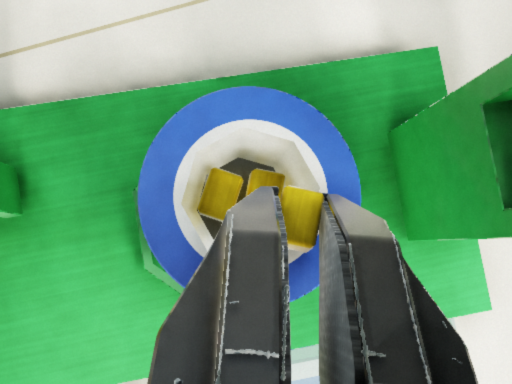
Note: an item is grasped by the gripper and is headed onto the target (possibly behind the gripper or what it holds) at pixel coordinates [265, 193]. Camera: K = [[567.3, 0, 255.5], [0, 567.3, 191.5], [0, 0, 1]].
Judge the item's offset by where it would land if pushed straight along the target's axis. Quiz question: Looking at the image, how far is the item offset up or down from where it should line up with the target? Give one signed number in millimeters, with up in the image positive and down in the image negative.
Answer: -7.3 mm

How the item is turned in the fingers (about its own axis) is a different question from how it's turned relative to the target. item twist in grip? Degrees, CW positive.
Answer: +9°

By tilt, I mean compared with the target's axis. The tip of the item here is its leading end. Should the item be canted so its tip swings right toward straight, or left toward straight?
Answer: Left

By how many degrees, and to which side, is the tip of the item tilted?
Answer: 4° to the right

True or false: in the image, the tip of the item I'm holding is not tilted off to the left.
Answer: True

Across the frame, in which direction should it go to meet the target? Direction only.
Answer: left

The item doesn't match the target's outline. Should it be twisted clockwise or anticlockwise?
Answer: anticlockwise

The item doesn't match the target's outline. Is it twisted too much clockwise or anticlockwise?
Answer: clockwise

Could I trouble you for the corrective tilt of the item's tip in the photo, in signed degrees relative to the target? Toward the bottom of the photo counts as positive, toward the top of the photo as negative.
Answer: -8°
